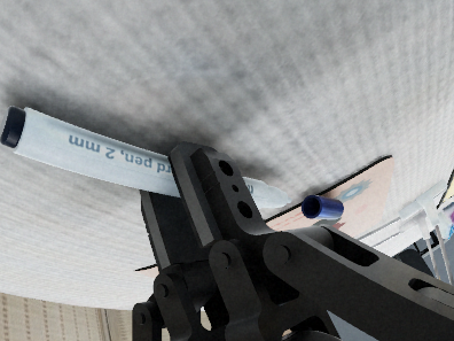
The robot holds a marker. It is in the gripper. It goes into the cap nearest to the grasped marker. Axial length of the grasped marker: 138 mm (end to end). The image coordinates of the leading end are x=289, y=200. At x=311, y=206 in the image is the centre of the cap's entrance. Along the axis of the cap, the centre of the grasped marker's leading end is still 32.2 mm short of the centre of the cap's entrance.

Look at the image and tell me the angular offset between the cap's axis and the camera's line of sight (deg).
31.0°

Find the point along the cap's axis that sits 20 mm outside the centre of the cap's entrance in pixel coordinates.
x=293, y=204

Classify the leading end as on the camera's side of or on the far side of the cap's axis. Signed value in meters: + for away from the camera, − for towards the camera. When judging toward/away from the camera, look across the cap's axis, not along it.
-0.0056

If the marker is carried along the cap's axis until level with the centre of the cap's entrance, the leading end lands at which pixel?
x=320, y=204

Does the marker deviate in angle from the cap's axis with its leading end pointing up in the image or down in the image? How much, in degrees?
0.0°

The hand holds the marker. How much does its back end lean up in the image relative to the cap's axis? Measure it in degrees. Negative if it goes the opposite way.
0.0

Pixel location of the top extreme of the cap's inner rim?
x=312, y=197

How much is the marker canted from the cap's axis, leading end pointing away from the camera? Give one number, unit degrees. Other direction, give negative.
0.6

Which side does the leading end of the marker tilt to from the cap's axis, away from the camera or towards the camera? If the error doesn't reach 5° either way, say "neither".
neither

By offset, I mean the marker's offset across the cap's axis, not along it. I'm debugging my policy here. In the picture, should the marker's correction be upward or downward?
Downward

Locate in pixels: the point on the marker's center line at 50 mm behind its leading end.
x=221, y=188

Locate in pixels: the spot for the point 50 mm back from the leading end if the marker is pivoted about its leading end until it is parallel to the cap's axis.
x=220, y=188
